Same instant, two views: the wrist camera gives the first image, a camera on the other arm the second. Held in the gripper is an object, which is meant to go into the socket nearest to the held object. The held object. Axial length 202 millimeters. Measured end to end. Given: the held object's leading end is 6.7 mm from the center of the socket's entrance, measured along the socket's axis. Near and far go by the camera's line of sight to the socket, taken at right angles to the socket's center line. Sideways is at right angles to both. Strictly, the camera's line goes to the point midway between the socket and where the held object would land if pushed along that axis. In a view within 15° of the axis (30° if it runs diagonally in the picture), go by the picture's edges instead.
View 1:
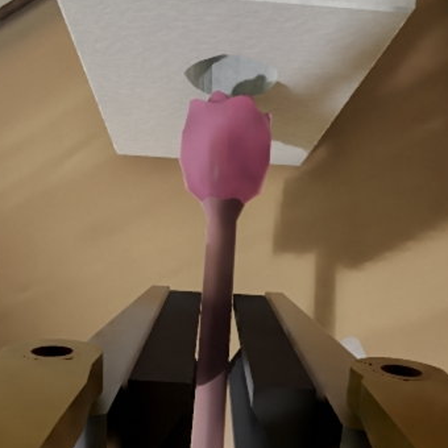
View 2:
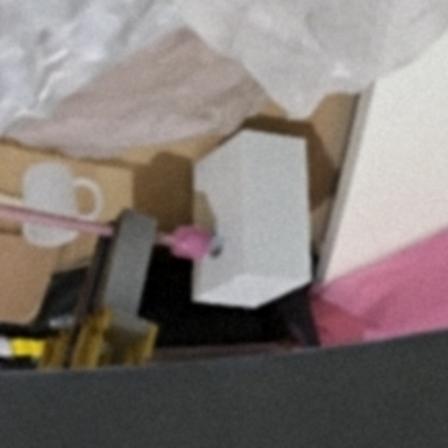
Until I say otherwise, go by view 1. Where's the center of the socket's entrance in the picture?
(231, 78)

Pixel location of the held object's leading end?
(229, 102)

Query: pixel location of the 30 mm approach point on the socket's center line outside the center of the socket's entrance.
(225, 211)

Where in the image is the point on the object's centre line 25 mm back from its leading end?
(222, 215)

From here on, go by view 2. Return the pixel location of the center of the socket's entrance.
(216, 241)

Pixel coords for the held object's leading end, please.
(206, 245)

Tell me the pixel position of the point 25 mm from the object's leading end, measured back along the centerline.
(169, 239)

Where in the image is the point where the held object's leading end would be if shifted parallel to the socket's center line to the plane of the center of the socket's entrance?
(216, 246)

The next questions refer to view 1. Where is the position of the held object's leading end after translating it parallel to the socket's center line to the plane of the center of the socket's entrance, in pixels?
(230, 71)

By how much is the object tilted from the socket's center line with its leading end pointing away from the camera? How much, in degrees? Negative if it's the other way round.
0

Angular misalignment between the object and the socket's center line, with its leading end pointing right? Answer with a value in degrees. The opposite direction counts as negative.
1

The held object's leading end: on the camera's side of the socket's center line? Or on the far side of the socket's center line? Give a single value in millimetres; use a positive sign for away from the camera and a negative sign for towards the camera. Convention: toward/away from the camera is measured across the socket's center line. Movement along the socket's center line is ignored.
-3

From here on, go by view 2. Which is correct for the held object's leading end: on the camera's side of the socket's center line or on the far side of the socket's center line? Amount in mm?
2 mm to the camera's side

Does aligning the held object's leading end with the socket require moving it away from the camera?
yes
